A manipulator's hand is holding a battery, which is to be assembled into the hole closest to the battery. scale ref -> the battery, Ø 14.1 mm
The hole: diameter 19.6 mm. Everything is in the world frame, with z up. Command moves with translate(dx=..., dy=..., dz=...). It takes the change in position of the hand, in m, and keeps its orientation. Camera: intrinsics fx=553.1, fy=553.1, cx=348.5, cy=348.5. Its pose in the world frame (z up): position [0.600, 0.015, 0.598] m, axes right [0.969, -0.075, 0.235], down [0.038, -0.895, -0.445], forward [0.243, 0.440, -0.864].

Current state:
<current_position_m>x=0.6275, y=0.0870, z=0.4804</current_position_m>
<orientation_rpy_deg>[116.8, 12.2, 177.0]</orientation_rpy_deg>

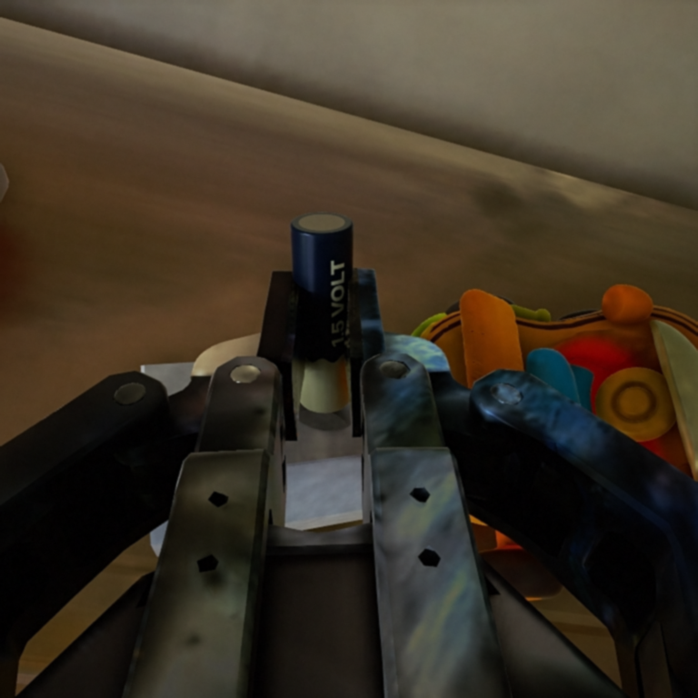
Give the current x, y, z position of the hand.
x=0.6275, y=0.0870, z=0.4804
